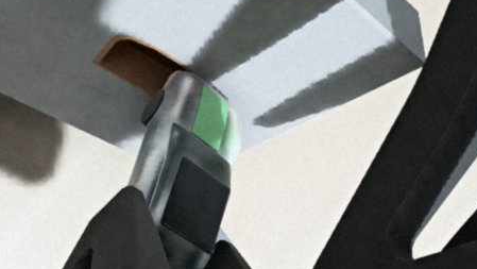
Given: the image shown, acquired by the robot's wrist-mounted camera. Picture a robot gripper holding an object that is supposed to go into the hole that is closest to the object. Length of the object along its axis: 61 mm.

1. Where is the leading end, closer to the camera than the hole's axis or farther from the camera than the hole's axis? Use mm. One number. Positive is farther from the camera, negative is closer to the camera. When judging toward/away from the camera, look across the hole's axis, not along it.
3.8
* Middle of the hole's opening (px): (154, 73)
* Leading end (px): (208, 91)
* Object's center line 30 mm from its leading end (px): (173, 196)
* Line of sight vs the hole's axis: 50 degrees
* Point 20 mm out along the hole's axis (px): (146, 145)
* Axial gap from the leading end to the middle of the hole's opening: 1.4 mm
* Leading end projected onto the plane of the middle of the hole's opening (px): (208, 86)
